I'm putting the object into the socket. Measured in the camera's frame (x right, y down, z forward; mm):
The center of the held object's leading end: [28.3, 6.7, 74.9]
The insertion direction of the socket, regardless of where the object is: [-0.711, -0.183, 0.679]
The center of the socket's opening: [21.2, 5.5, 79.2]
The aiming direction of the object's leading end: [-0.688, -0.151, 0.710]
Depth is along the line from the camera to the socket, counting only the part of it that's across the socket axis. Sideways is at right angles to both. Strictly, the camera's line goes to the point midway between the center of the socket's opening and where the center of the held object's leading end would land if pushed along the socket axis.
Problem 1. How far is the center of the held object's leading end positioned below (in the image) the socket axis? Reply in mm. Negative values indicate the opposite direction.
-1

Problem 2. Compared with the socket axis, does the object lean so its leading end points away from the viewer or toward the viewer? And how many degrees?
2.5° away

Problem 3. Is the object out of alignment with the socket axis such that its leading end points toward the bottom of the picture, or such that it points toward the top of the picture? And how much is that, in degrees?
1.5° down

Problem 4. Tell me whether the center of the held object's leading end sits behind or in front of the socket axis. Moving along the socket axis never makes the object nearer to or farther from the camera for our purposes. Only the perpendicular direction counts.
behind
